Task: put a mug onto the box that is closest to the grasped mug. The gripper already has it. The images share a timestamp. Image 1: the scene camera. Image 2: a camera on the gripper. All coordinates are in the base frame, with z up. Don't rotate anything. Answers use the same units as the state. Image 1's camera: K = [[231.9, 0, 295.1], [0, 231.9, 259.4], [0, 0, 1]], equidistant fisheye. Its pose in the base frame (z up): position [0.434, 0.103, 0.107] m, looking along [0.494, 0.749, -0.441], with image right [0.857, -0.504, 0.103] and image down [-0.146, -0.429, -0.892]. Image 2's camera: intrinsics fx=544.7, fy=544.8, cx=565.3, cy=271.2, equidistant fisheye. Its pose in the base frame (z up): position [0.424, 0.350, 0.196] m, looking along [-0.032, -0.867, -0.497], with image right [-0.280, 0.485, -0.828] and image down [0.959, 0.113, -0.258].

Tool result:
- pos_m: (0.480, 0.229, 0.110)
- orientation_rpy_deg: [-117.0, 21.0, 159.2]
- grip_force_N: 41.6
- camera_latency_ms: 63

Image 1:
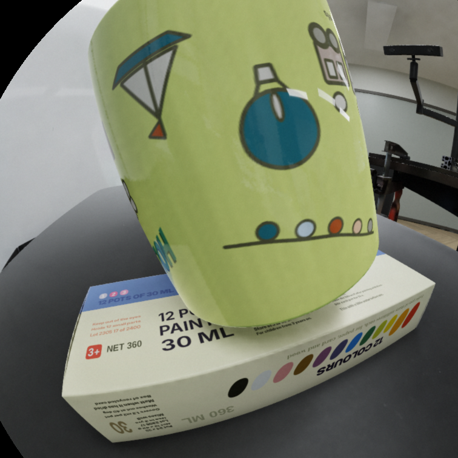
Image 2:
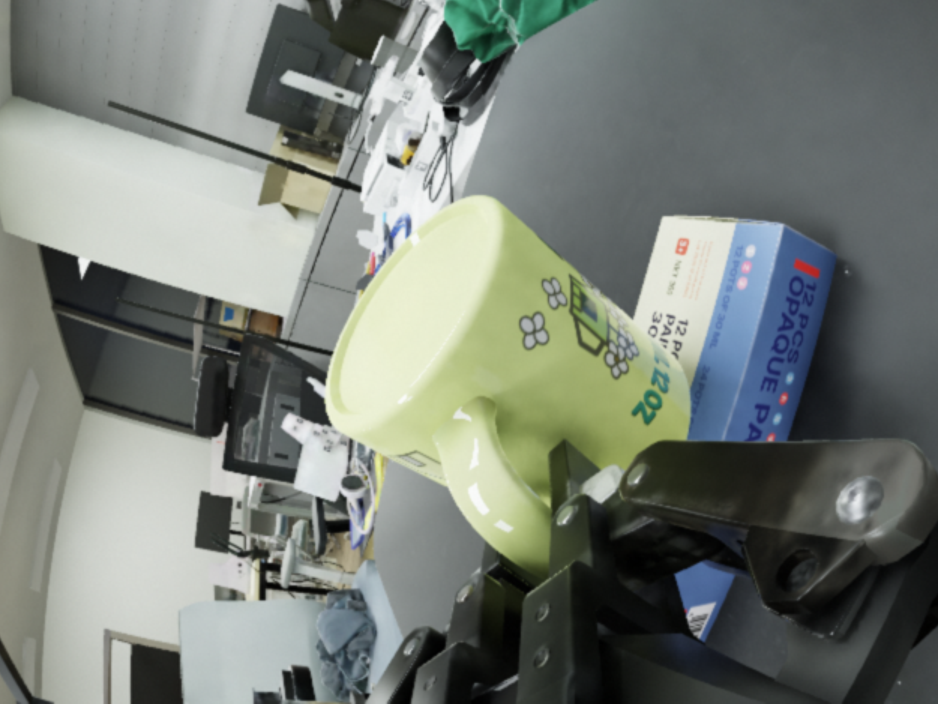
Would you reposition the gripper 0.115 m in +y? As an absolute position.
(0.480, 0.344, 0.110)
